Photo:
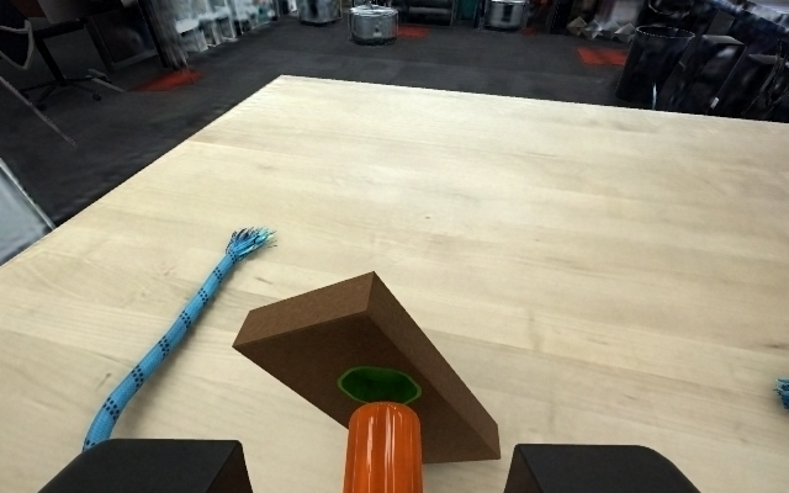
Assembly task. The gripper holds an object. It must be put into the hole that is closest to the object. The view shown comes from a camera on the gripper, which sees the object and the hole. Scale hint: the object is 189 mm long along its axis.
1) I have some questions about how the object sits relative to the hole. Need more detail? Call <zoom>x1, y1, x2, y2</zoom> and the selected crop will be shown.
<zoom>320, 333, 480, 493</zoom>
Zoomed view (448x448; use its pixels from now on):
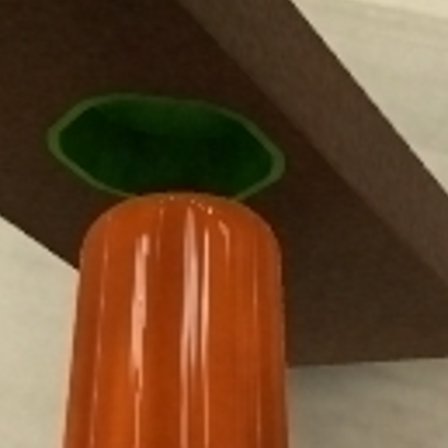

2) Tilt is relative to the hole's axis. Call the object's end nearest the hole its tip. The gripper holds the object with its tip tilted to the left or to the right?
The tip is tilted to the left.

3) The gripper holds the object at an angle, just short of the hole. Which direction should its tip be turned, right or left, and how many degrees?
Right, 6 degrees

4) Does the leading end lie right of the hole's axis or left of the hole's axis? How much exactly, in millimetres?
Right, 3.8 mm

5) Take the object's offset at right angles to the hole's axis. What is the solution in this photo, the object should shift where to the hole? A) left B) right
A

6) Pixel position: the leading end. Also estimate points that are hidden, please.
[181, 218]

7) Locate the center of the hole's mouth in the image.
[165, 154]

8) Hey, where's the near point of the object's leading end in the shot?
[187, 183]

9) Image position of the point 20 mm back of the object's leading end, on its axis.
[177, 366]

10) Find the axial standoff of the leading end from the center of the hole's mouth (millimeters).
9.6 mm

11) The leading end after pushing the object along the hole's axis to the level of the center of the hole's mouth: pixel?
[189, 157]

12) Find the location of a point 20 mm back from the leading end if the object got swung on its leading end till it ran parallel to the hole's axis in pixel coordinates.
[163, 364]
